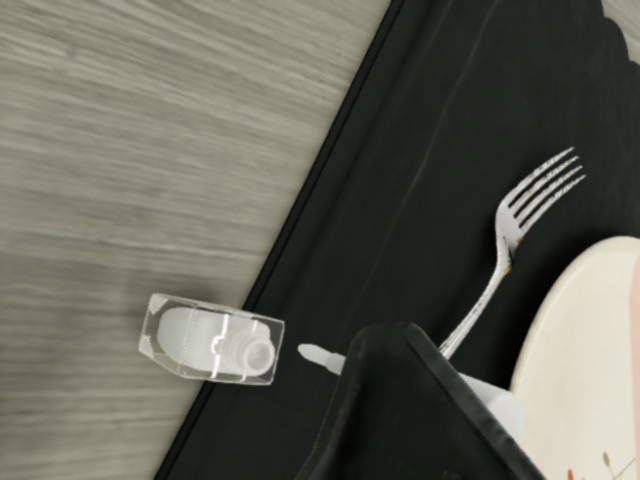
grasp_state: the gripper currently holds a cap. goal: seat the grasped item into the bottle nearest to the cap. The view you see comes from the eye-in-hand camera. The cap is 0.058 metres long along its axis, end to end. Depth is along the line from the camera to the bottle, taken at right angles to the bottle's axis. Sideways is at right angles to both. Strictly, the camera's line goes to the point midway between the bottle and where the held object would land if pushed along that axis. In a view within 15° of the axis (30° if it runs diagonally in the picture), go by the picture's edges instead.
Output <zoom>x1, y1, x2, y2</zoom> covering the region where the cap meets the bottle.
<zoom>210, 270, 350, 410</zoom>
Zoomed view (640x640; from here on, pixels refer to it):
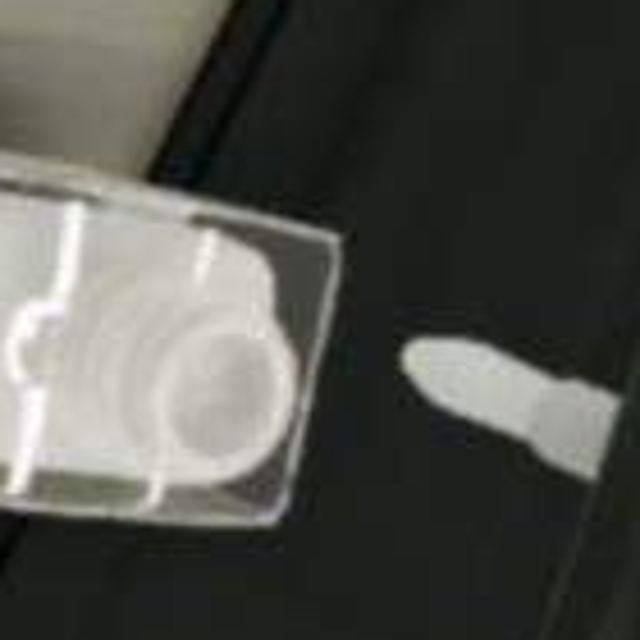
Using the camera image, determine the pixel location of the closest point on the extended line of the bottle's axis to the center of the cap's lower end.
(380, 458)
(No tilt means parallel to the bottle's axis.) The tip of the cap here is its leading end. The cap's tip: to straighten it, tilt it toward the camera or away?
Away, by 3°.
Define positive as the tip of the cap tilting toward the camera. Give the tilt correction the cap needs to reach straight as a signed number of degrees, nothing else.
-3
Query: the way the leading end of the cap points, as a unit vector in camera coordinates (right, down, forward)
[-0.62, -0.13, 0.77]
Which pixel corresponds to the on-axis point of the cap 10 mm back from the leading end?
(536, 408)
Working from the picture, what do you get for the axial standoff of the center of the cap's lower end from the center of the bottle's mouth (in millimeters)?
15.8
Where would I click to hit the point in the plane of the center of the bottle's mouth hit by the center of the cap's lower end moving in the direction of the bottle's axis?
(263, 303)
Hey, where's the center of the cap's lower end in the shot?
(420, 356)
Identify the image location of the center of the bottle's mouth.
(226, 396)
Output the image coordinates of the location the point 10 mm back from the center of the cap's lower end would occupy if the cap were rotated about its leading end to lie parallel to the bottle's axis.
(533, 394)
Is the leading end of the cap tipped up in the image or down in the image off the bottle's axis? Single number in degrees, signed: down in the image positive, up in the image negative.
-3
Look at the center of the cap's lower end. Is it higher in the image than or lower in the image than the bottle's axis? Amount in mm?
5.8 mm higher
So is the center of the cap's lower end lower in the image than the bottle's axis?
no
